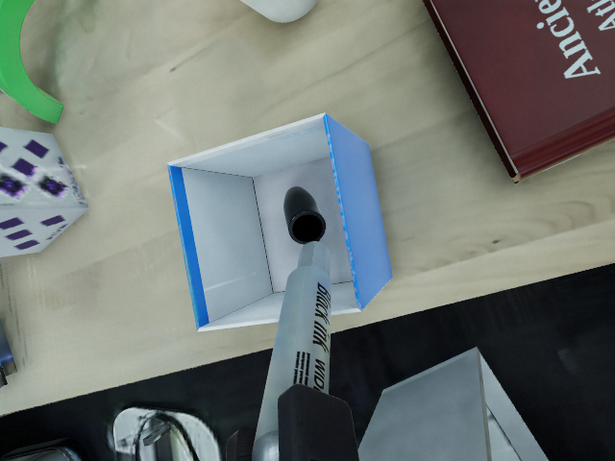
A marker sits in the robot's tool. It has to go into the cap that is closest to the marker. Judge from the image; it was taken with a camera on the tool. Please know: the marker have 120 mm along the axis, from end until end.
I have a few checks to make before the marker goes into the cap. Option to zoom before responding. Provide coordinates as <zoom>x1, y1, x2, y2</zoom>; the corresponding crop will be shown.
<zoom>270, 180, 440, 350</zoom>
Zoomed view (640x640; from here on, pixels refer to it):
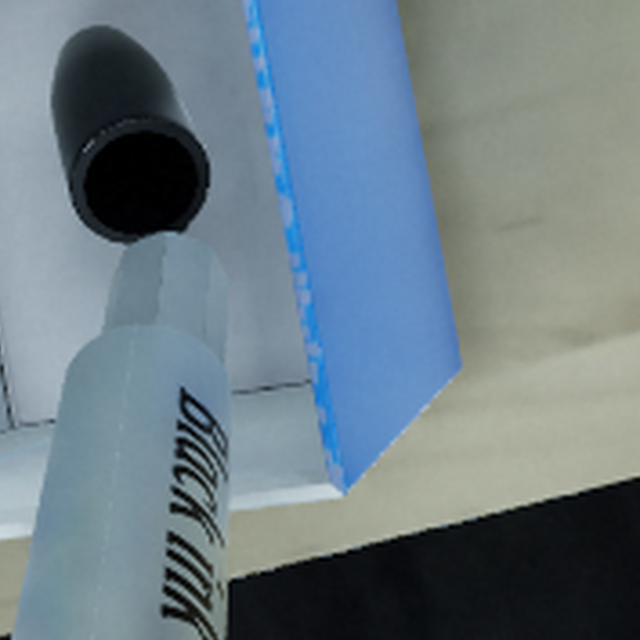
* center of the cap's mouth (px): (141, 183)
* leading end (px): (170, 281)
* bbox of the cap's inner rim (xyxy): [84, 131, 197, 234]
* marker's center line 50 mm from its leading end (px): (144, 513)
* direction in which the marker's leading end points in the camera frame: [0.07, -0.46, 0.89]
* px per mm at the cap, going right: 6.5
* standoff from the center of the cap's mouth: 26.7 mm
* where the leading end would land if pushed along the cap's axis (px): (139, 193)
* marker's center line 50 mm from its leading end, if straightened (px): (249, 512)
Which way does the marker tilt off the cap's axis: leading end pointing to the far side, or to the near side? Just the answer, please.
far side
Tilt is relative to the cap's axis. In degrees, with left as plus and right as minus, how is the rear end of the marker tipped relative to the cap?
+13°
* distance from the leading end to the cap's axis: 1.7 mm
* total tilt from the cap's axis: 13°
